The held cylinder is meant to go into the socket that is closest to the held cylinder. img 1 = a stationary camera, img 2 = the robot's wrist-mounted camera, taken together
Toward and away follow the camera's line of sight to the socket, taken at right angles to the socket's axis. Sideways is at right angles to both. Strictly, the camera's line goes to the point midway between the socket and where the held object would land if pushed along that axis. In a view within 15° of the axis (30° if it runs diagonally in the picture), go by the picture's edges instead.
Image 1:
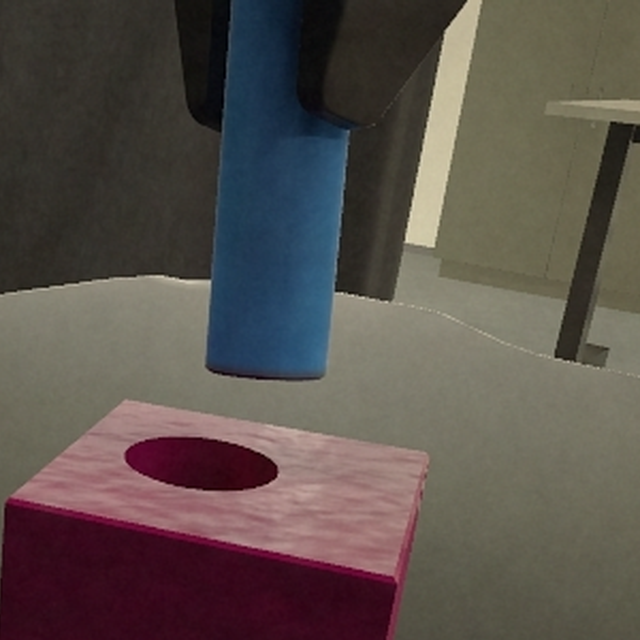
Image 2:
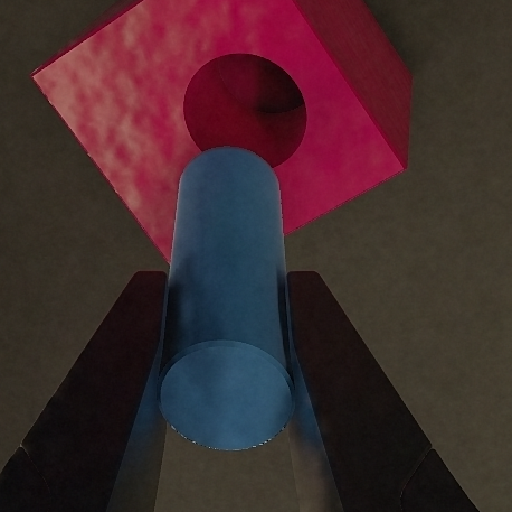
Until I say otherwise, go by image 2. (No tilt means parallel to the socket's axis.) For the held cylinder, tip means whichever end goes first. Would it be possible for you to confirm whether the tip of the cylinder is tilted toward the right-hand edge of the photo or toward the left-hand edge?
It is tilted toward the left-hand edge.

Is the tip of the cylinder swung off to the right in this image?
No.
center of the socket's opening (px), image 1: (201, 462)
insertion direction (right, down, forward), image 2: [0.20, -0.37, 0.91]
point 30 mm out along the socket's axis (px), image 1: (229, 232)
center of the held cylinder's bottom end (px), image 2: (229, 190)
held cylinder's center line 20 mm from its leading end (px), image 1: (278, 220)
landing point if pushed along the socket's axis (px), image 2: (240, 164)

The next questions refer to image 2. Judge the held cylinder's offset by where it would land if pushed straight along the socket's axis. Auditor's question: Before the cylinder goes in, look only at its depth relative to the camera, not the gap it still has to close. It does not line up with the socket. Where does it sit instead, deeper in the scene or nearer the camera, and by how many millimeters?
Deeper in the scene, 9 mm

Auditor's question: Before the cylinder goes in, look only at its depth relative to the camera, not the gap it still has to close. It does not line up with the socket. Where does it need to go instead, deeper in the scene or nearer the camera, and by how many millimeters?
Nearer the camera, 9 mm
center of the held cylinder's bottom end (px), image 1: (265, 375)
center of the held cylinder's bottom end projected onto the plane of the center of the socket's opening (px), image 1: (254, 454)
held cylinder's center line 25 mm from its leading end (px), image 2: (227, 277)

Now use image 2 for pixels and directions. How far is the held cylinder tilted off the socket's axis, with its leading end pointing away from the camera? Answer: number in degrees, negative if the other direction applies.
-1
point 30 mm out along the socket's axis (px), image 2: (209, 184)
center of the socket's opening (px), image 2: (244, 113)
